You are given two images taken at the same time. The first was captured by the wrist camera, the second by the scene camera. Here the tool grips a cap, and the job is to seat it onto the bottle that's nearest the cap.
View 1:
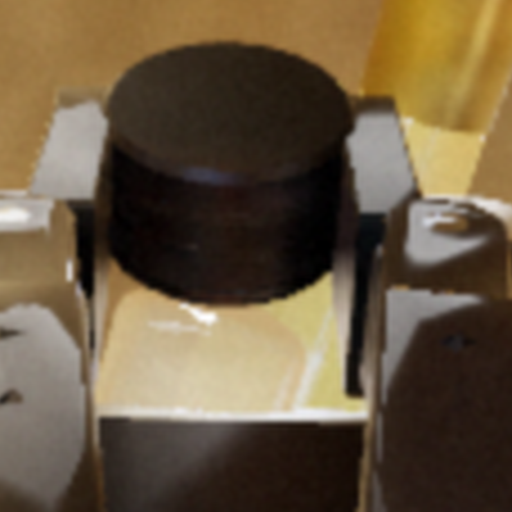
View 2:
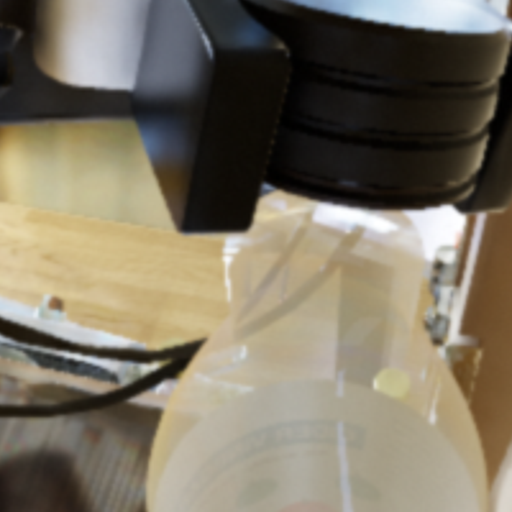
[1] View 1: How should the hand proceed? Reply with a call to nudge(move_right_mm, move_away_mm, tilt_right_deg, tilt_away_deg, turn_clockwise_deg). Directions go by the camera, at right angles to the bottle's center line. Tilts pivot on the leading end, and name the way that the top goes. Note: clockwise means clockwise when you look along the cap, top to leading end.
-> nudge(2.3, 0.3, 12, 15, 0)
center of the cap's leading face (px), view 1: (224, 229)
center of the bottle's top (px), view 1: (212, 334)
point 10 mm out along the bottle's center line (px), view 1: (233, 264)
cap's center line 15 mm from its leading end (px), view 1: (228, 125)
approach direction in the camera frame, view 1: [-0.25, 0.91, 0.32]
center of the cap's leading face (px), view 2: (347, 154)
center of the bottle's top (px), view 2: (324, 248)
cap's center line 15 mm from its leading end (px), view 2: (371, 26)
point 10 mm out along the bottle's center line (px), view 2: (327, 188)
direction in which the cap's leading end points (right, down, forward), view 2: [-0.18, 0.89, 0.43]
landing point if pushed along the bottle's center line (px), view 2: (341, 243)
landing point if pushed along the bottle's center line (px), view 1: (194, 330)

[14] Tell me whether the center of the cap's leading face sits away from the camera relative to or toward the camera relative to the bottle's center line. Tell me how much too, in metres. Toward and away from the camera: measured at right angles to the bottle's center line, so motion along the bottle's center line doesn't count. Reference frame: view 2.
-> away, 0.0010 m

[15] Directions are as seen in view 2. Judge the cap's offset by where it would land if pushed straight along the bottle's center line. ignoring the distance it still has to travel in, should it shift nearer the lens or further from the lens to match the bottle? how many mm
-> nearer the lens, 1.0 mm
